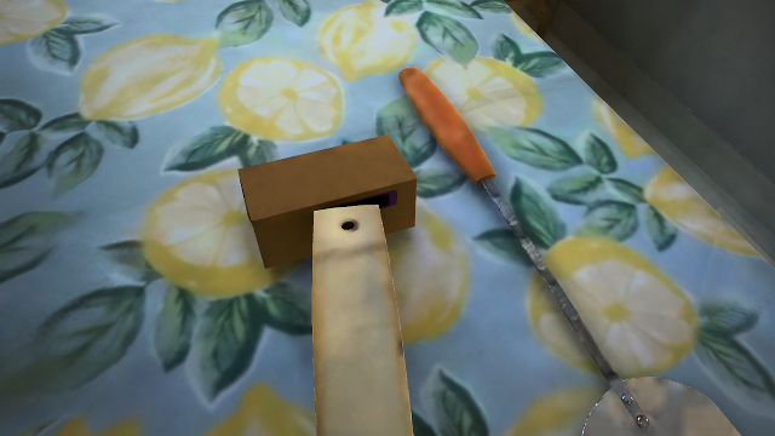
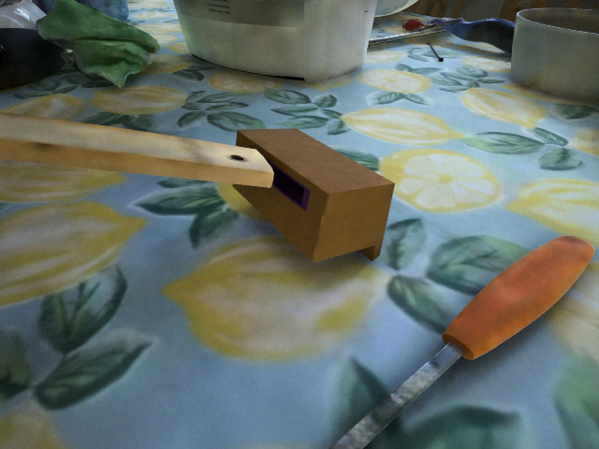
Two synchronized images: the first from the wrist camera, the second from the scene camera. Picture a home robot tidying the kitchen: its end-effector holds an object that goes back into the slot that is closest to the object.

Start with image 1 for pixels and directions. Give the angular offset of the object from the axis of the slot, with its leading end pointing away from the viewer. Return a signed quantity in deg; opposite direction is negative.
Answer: 10

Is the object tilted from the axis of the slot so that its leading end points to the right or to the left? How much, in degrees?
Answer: 11 degrees right

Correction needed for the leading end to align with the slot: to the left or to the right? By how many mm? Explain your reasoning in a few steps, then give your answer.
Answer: Leading end at x=345, y=211, slot at x=358, y=207
Gap along the axis ≈ 4.2 mm
Pushed straight in, it lands at x=342, y=205
Its miss has a component of 13.5 px to the left
Scale that way ≈ 2.42 px/mm
Offset = 13.5 / 2.42 = 5.6 mm
Answer: 5.6 mm right

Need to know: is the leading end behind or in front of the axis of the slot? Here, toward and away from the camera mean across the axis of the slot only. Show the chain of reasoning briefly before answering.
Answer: Image 1: leading end at x=345, y=211, slot at x=358, y=207
Image 2: leading end at x=266, y=168, slot at x=283, y=182
Let g be the gap along the axis, d the offset away from image 1's camera, and s the offset to the right in image 1
s ≈ -5.6 mm
In image 1 it looks -0.9 mm out along the axis: 0.71 g + 0.7 d + 0.01 s = -0.9
In image 2 it looks -6.4 mm across the axis (down is positive): 0.98 d + 0.22 s = -6.4
Solving: g = 4.0 mm, d = -5.3 mm
Answer: In front
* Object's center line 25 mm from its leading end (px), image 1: x=349, y=252
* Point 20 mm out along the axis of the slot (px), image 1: x=374, y=240
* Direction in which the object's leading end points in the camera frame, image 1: [-0.12, -0.60, 0.79]
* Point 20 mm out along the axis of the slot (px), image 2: x=237, y=188
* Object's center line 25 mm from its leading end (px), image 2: x=203, y=159
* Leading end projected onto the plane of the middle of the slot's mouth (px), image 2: x=275, y=167
